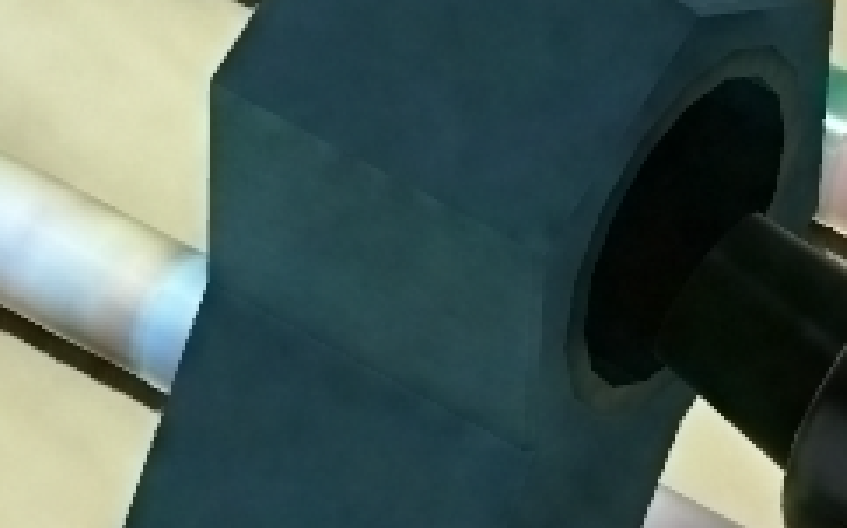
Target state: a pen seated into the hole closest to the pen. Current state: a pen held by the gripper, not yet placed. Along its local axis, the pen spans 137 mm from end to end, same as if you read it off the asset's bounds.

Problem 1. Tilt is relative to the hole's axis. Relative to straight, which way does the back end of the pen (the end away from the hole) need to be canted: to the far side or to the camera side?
Camera side
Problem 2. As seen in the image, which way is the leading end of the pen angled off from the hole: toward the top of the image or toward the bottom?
top
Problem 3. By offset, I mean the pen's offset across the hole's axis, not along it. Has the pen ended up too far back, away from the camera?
Yes
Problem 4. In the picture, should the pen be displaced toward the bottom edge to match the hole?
No
